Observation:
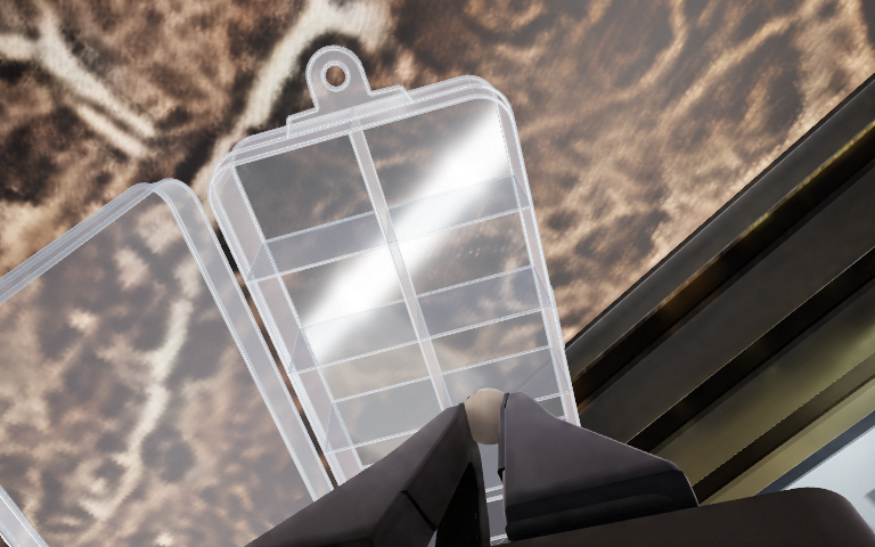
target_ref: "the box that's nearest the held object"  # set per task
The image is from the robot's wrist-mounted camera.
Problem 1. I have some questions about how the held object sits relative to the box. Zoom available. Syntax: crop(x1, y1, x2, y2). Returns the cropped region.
crop(340, 230, 620, 510)
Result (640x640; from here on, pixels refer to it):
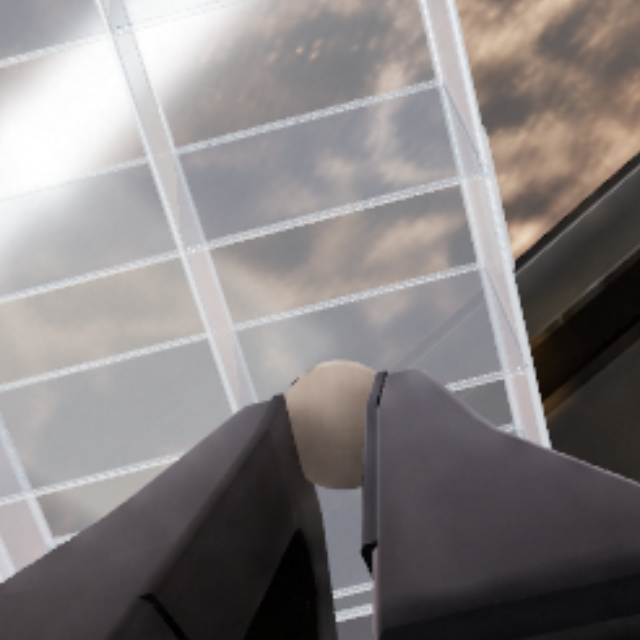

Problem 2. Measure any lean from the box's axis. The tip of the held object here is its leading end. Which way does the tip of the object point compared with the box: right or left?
Right

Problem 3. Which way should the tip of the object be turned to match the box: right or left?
Left

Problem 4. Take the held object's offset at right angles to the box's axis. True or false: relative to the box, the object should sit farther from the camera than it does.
False

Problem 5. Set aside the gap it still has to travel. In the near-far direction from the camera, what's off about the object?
It's too far from the camera.

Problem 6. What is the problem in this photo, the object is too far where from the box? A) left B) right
A

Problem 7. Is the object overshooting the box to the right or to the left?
left

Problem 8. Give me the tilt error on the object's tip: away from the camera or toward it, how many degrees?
Away from the camera, 30°

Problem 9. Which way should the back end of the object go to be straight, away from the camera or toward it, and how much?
Away from the camera, 30 degrees.
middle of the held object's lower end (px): (341, 419)
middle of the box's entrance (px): (360, 311)
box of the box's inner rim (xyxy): [186, 176, 524, 435]
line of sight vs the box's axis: 37°
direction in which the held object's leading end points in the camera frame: [0.12, -0.01, 0.99]
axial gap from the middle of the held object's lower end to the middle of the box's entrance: 10 mm
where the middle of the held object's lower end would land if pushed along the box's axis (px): (328, 357)
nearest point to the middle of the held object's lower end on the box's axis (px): (375, 372)
